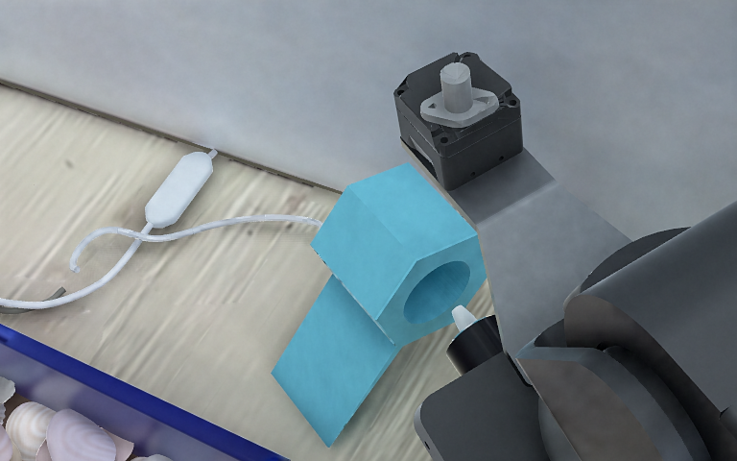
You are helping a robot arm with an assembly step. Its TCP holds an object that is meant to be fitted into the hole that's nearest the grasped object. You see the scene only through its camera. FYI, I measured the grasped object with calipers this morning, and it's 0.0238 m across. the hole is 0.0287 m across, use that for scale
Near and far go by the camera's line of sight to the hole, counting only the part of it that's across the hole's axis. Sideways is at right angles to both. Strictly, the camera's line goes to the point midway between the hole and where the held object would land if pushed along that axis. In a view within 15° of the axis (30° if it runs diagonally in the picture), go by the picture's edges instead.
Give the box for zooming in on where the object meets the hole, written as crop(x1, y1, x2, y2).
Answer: crop(360, 230, 520, 390)
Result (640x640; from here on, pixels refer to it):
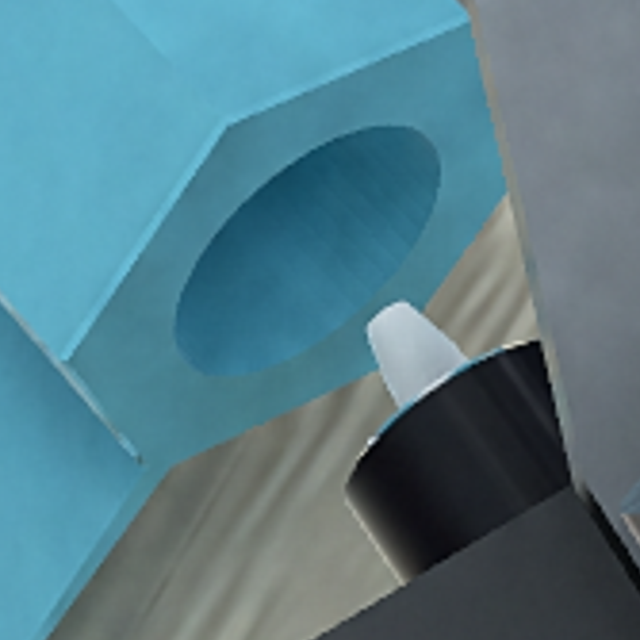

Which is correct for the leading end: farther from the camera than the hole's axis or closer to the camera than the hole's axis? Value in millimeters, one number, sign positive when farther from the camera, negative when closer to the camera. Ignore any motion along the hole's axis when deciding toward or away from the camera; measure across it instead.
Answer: 3

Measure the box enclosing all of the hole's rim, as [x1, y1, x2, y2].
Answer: [174, 124, 439, 376]

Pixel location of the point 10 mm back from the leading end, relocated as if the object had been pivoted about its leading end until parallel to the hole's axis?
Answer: [458, 394]

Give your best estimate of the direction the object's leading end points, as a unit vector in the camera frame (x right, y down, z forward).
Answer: [-0.51, -0.74, 0.44]

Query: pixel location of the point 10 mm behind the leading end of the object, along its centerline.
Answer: [450, 408]

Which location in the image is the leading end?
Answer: [387, 317]

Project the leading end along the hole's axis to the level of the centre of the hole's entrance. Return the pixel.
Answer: [329, 255]

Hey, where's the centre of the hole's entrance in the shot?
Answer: [308, 252]

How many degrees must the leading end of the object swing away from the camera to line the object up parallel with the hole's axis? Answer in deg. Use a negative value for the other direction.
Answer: 6

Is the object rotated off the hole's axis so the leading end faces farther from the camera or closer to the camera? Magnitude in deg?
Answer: 6 degrees closer

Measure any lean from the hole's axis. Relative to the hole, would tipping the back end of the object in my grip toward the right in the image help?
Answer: Yes
